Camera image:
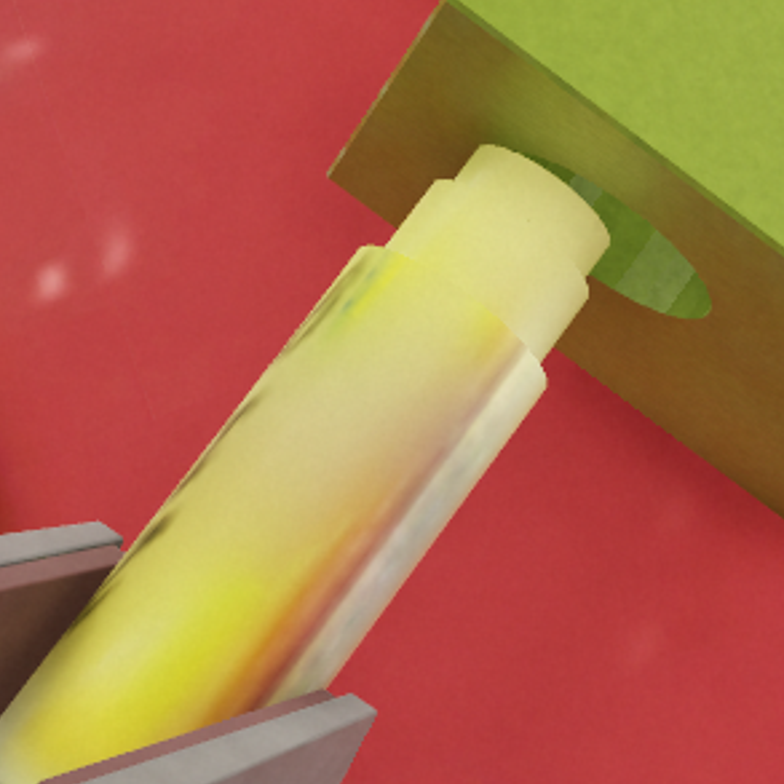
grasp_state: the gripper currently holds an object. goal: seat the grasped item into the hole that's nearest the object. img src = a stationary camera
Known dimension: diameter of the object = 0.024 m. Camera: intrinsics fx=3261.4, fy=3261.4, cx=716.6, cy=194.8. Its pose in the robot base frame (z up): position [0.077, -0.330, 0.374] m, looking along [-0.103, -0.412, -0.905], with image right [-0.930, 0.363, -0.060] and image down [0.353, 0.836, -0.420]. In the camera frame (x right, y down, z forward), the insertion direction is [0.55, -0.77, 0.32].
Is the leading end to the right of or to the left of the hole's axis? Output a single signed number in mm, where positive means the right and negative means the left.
-7.3
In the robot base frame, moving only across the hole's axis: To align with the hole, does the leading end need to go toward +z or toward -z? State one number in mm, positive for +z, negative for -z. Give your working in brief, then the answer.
Move to the right ≈ 7.3 mm, along [-0.54, 0.77, -0.33]
Move away from the viewer ≈ 0.4 mm, along [0.19, -0.27, -0.95]
z: 7.3 × -0.33 + 0.4 × -0.95 = -2.8 mm
Answer: -2.8
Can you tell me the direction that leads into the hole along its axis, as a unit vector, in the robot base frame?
[-0.82, -0.58, 0.00]
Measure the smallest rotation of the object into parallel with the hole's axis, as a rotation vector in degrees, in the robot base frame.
[0, 0, 0]
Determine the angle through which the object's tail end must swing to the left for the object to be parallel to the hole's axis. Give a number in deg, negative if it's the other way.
0
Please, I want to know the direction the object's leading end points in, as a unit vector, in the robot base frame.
[-0.82, -0.57, -0.01]
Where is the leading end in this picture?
(542, 197)
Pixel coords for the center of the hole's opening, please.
(600, 236)
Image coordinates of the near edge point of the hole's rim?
(625, 204)
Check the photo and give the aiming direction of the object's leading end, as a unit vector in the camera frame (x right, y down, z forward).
[0.56, -0.77, 0.33]
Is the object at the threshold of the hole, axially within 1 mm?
Yes
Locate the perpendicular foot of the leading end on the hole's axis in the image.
(598, 239)
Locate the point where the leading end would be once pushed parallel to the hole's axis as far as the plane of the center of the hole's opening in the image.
(545, 194)
